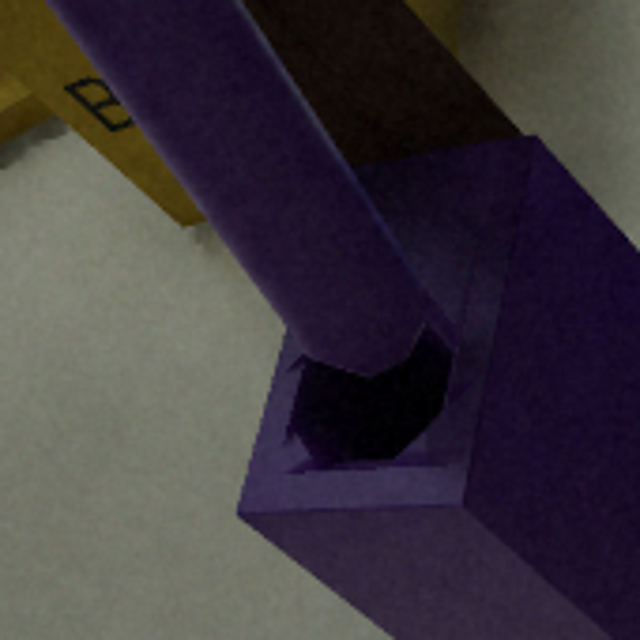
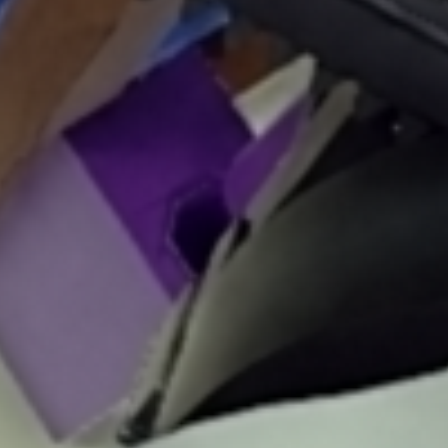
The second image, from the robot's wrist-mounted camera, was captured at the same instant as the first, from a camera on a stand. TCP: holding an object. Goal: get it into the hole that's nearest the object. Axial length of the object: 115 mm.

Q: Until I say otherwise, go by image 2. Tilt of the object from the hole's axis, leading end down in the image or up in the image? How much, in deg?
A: down, 8°
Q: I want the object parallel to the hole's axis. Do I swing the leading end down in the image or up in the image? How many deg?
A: up, 8°
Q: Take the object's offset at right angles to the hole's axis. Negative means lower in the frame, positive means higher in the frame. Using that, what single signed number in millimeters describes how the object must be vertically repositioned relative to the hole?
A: -2.4 mm
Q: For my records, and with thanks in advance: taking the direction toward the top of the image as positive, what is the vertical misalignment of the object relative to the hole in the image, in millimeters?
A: +2.4 mm
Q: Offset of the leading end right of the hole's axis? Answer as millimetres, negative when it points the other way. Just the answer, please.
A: 2.4
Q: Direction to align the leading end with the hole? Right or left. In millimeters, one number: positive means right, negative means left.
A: -2.4
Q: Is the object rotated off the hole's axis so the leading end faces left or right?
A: left
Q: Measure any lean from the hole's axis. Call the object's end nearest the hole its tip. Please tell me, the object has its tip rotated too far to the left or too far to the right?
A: Too far to the left.
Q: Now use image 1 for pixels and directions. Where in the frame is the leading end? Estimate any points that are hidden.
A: [377, 334]
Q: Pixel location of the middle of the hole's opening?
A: [374, 379]
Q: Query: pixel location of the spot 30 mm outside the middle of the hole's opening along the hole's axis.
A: [122, 151]
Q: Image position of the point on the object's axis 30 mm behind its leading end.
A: [189, 63]
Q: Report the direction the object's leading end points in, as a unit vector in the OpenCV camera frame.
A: [0.41, 0.71, 0.57]
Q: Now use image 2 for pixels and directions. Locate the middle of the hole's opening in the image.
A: [223, 230]
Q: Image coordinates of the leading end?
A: [254, 201]
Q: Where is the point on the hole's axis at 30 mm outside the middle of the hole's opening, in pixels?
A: [295, 171]
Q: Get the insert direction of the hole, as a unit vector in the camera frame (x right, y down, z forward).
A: [-0.13, 0.35, 0.93]
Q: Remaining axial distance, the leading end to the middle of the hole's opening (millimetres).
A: 4.8 mm
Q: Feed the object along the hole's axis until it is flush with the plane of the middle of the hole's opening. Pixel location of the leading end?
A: [243, 210]
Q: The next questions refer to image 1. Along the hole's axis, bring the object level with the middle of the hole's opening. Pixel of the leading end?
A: [413, 367]
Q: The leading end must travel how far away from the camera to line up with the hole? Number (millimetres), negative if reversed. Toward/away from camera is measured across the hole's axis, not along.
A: 2.3
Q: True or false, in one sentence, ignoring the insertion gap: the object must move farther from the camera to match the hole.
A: True, it must move farther from the camera.
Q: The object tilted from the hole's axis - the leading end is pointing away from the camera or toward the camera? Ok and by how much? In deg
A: away, 6°
